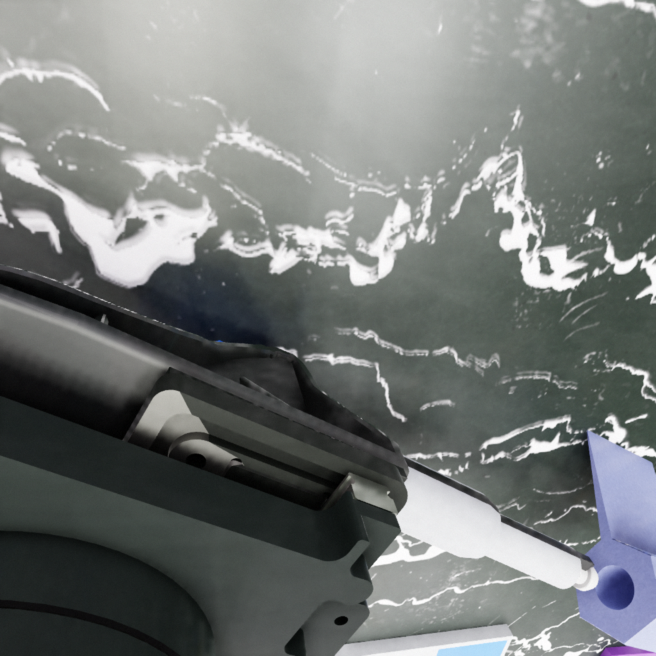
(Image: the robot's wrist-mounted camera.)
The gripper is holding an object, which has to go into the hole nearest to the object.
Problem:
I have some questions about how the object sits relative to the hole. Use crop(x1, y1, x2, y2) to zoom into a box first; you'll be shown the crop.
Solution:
crop(456, 456, 656, 656)
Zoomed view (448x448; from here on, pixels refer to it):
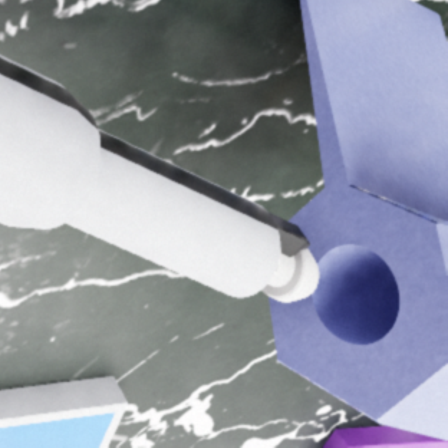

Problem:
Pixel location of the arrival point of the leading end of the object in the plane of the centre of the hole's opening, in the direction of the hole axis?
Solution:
(353, 292)

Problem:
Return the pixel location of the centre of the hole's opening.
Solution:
(354, 293)

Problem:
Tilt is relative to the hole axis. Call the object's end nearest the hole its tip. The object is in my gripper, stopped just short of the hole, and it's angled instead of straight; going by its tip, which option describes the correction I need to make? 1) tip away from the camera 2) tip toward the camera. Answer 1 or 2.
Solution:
1

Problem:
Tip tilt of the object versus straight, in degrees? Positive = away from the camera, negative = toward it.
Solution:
-7.7°

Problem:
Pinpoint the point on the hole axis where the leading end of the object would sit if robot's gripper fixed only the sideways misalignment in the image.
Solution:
(301, 276)

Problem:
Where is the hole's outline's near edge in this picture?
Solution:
(399, 308)

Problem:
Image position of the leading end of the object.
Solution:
(301, 275)

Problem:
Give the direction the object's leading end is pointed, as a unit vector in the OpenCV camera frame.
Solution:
[0.85, 0.45, 0.28]

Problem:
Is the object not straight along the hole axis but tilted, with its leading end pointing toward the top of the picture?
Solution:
No
